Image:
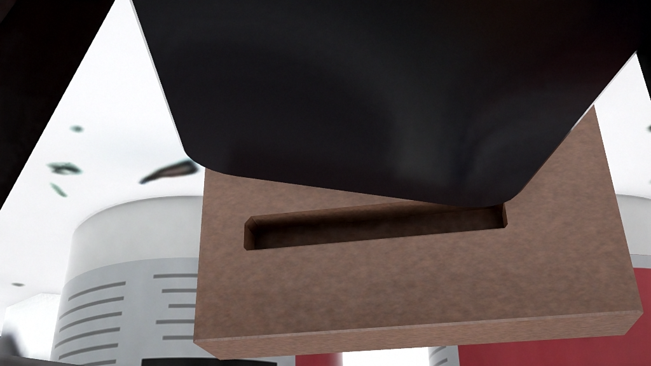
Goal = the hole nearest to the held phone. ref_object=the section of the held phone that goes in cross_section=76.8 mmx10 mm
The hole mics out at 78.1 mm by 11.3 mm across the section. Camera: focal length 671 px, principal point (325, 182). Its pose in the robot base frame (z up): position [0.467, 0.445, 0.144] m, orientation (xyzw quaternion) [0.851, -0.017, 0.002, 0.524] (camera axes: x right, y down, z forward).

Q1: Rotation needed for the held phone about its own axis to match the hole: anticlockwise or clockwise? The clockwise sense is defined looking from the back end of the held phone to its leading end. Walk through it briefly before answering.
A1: Across its leading end, its midline runs from (216, 157) to (477, 192)
Matched to the hole, that would run from (214, 175) to (476, 174)
So it's rolled about 9° clockwise
So: anticlockwise
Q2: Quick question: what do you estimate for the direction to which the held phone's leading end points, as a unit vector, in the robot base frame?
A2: [-0.07, -0.99, -0.07]
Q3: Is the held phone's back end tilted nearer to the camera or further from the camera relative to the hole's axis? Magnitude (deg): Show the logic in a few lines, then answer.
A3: Leading end at (347, 174)
50 mm back along its center line: (369, 60)
If it were straight, that would be at (302, 48)
The difference has a component of 28.1 px nearer to the camera
At about 4.52 px/mm, that's 28.1 / 4.52 = 6.2 mm
Its back end leans asin(6.2 / 50) = 7° that way, so its leading end points further from the camera
So: 7° nearer
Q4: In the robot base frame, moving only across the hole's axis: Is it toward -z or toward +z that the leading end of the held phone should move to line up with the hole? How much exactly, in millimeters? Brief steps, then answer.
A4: Move to the right ≈ 2.0 mm, along [0.96, 0.15, -0.25]
Move further from the camera ≈ 3.5 mm, along [-0.24, -0.04, -0.97]
z: 2.0 × -0.25 + 3.5 × -0.97 = -3.9 mm
So: 3.9 mm -z
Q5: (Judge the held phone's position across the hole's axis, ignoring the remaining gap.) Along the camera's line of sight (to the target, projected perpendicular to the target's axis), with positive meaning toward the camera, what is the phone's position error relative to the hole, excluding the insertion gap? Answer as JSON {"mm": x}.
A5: {"mm": 3.5}
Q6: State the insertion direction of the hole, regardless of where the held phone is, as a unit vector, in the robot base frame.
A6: [0.16, -0.99, 0.00]
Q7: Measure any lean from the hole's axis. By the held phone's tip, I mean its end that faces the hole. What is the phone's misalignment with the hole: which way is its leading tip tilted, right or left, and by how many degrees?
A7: Left, 12 degrees
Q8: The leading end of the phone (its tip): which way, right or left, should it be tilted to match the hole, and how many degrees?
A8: Right, 12°
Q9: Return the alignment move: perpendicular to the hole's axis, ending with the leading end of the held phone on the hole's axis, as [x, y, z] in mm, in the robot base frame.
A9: [1.1, 0.2, -3.9]
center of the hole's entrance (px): (370, 222)
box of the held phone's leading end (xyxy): [216, 143, 477, 208]
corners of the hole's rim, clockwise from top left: (244, 216), (502, 191), (508, 227), (243, 251)
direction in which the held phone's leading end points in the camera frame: [-0.05, 0.39, 0.92]
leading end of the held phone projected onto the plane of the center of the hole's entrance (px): (367, 234)
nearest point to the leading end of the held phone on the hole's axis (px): (350, 160)
